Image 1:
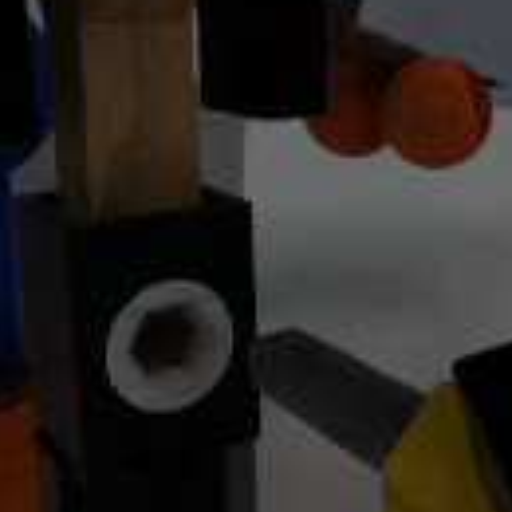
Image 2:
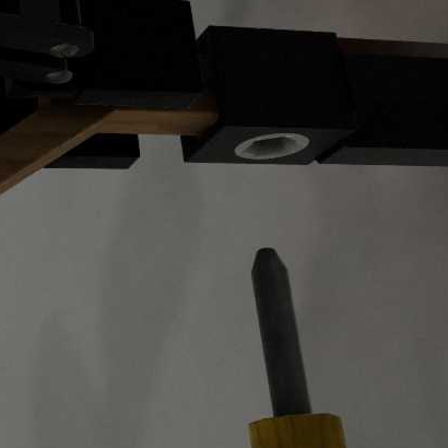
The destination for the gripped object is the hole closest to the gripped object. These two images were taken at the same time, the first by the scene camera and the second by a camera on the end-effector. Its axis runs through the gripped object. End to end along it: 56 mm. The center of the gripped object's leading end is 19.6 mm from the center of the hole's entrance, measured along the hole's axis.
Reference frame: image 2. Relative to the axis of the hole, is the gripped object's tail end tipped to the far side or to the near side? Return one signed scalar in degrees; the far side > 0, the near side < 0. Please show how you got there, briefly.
If it were straight, the gripped object would be seen about 77° from end-on
It's seen about 76° from end-on
Its tail end leans 77 - 76 = 1° to the near side, so its leading end points to the far side
Answer: -1
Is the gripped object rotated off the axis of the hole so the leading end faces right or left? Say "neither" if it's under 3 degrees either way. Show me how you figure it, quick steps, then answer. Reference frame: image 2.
Leading end at (265, 249)
30 mm back along its center line: (295, 431)
If it were straight, that would be at (297, 431)
The difference has a component of 1.9 px left
At about 6.17 px/mm, that's 1.9 / 6.17 = 0.3 mm
Its tail end leans asin(0.3 / 30) = 1° that way, so its leading end points right
Answer: neither
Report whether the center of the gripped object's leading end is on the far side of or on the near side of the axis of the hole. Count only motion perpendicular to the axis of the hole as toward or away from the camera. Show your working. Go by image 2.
Image 2: leading end at (265, 249), hole at (271, 146)
Image 1: leading end at (262, 351), hole at (171, 346)
Let g be the gap along the axis, d the offset away from image 2's camera, and s the offset to the right in image 2
s ≈ -4.4 mm
In image 2 it looks 17.6 mm out along the axis: 0.95 g + 0.32 d = 17.6
In image 1 it looks -4.2 mm across the axis (down is positive): 0.96 d + 0.29 s = -4.2
Solving: g = 19.6 mm, d = -3.0 mm
Answer: near side
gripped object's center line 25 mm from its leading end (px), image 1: (441, 458)
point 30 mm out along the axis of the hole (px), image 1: (320, 456)
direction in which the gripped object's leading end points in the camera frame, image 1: [-0.53, -0.15, 0.84]
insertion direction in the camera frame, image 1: [-0.53, -0.16, 0.83]
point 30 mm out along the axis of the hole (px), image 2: (302, 309)
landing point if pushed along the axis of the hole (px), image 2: (247, 144)
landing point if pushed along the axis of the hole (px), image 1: (173, 295)
